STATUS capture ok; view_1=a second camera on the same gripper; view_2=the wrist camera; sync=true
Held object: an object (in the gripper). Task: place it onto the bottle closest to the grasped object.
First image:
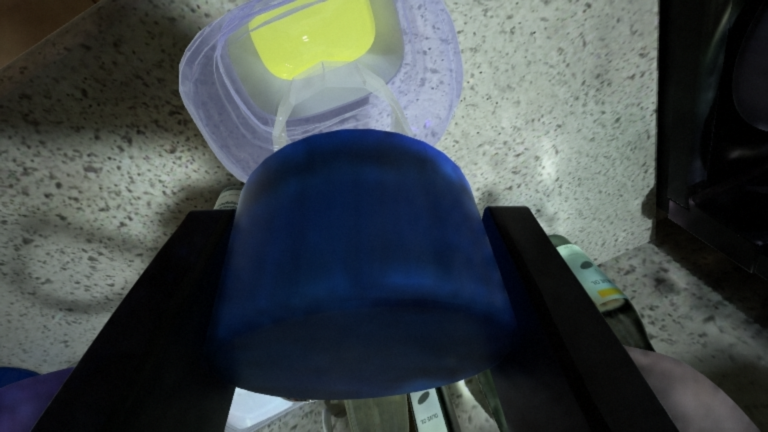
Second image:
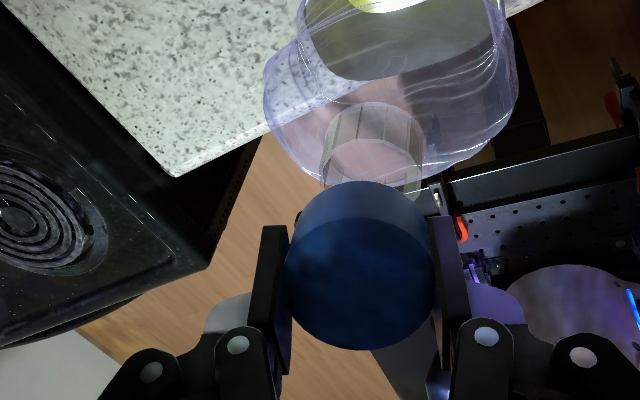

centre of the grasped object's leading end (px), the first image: (358, 217)
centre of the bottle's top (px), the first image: (345, 153)
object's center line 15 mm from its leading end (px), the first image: (362, 291)
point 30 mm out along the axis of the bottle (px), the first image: (359, 220)
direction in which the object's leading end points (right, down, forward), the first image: [-0.08, -0.78, 0.62]
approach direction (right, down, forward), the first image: [-0.18, -0.57, 0.80]
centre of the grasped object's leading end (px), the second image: (361, 241)
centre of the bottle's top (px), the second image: (369, 180)
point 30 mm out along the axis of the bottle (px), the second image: (361, 242)
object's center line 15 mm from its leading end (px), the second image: (360, 267)
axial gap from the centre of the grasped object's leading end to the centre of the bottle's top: 30 mm
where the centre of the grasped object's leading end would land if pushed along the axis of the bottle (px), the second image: (369, 181)
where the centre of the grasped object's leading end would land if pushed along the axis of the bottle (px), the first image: (345, 152)
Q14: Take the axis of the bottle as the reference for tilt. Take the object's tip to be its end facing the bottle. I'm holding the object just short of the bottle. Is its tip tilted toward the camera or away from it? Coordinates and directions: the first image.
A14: Toward the camera.
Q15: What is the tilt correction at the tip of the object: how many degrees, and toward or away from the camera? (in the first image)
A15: 15° away from the camera
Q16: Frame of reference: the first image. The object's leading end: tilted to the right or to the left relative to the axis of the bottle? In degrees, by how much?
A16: 7° right
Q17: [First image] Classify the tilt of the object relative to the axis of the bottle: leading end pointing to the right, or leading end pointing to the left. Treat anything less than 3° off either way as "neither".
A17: right
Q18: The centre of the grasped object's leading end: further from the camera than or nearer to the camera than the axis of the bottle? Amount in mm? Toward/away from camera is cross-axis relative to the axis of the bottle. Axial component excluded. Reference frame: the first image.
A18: 0 mm
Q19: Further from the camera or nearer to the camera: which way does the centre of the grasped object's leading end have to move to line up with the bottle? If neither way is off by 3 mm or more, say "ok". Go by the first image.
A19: ok
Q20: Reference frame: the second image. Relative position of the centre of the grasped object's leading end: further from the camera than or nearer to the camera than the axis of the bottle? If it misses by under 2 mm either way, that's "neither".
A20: neither
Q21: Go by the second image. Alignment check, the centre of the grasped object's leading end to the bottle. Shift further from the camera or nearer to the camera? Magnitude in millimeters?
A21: 0 mm
